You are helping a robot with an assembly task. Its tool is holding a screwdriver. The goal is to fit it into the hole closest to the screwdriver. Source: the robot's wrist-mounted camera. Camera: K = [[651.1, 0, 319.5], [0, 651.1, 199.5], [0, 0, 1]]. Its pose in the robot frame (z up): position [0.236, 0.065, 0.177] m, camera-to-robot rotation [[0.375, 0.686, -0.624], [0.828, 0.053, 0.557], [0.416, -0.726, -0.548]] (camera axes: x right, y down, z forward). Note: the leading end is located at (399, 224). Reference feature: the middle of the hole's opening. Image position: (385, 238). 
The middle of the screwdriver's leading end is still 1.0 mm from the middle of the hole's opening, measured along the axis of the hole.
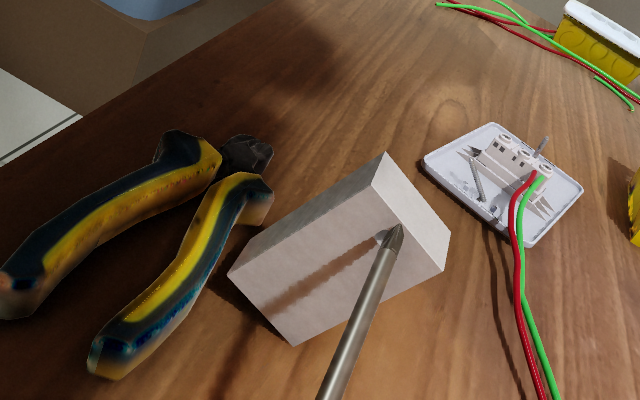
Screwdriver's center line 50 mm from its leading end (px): (349, 345)
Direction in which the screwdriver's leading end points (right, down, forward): [0.35, -0.59, 0.73]
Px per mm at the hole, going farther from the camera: 2.6
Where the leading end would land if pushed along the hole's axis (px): (400, 222)
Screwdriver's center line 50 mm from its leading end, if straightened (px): (367, 327)
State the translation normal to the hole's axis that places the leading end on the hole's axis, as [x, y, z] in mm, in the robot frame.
[-0.7, -0.8, -8.1]
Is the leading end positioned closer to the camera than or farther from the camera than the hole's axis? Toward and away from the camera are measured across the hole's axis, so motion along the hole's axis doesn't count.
Closer
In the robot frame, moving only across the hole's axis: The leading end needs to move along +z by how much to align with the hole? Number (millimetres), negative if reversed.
-8
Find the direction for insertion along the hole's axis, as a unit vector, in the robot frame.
[-0.75, 0.66, 0.00]
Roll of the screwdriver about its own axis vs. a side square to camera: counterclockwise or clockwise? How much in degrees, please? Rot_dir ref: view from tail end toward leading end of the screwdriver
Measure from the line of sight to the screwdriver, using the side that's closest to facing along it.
Clockwise, 32°
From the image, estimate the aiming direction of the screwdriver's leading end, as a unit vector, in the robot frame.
[-0.73, 0.66, 0.18]
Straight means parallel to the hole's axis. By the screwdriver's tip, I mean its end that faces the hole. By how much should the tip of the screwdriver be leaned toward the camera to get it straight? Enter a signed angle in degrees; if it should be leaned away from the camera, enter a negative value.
-10°
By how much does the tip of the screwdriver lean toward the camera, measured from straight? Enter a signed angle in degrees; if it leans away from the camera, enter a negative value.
10°
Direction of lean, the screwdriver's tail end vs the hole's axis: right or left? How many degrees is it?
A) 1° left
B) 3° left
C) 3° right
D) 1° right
B
